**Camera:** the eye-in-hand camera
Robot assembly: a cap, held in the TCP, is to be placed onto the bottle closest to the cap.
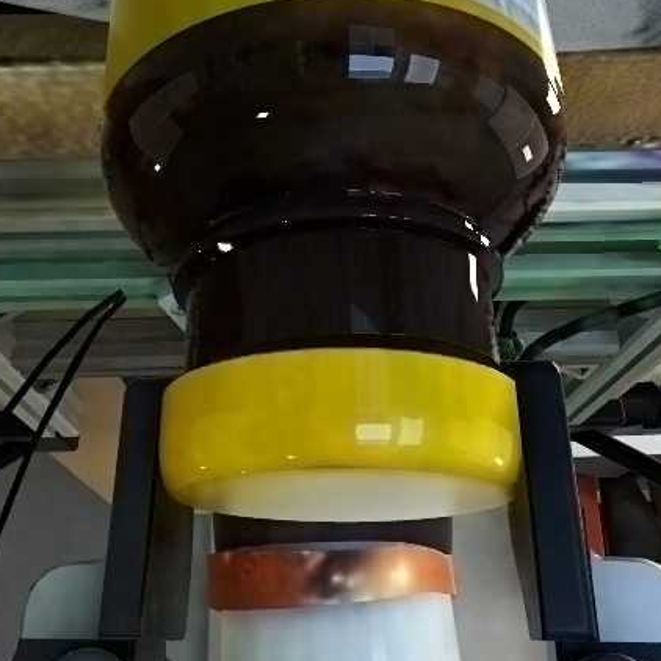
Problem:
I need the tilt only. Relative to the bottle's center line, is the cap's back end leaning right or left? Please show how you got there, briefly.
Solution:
Leading end at (341, 404)
10 mm back along its center line: (342, 467)
If it were straight, that would be at (344, 467)
The difference has a component of 2.0 px left
At about 6.48 px/mm, that's 2.0 / 6.48 = 0.3 mm
Its back end leans asin(0.3 / 10) = 2° that way, so its leading end points right
So: Left
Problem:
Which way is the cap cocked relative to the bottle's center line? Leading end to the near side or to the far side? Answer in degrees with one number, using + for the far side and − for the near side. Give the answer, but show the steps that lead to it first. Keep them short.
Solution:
Leading end at (341, 404)
10 mm back along its center line: (342, 467)
If it were straight, that would be at (344, 467)
The difference has a component of 0.0 px to the far side
At about 1.26 px/mm, that's 0.0 / 1.26 = 0.0 mm
Its back end leans asin(0.0 / 10) = 0° that way
So: 0
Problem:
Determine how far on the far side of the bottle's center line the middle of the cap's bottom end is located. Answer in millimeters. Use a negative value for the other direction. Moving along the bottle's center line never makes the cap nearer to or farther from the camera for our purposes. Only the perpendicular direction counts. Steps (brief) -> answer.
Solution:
Leading end at (341, 404), bottle at (341, 389)
Gap along the axis ≈ 1.2 mm
Pushed straight on, it lands at (340, 396)
Its miss has a component of 6.8 px to the far side
Scale that way ≈ 1.76 px/mm
Offset = 6.8 / 1.76 = 3.9 mm
So: 3.9
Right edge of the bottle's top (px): (501, 383)
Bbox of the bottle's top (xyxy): [185, 335, 502, 427]
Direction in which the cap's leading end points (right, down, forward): [0.01, -0.91, 0.42]
